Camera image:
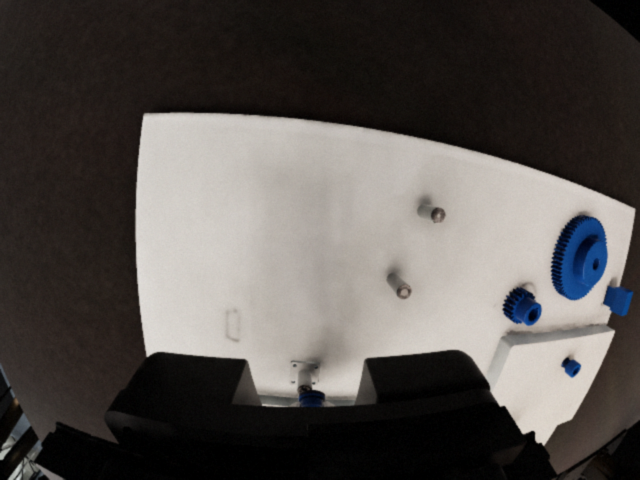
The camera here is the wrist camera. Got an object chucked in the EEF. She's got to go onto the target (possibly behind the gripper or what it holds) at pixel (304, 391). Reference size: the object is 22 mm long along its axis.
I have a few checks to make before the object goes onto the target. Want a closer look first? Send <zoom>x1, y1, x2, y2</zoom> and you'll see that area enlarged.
<zoom>260, 350, 360, 450</zoom>
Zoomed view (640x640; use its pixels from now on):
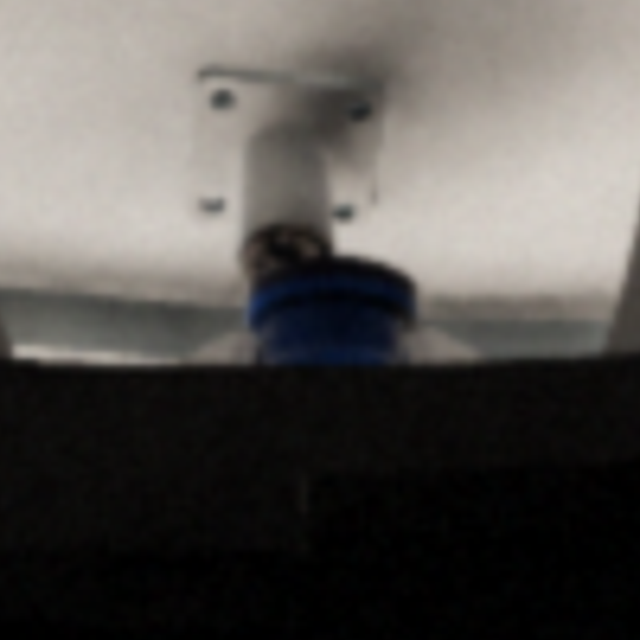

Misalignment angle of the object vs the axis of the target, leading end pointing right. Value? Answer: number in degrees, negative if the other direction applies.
2.0

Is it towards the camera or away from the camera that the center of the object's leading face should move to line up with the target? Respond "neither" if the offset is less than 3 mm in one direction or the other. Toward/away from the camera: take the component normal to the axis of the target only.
neither

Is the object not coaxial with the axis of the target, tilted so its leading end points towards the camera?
Yes

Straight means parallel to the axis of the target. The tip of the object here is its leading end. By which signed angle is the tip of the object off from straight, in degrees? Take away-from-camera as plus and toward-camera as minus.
-22.9°
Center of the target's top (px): (287, 262)
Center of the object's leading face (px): (332, 289)
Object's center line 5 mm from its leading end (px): (332, 341)
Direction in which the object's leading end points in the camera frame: [-0.03, -0.57, 0.82]
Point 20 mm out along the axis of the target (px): (292, 423)
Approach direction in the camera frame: [-0.06, -0.20, 0.98]
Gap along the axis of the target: 4 mm
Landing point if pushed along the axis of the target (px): (330, 262)
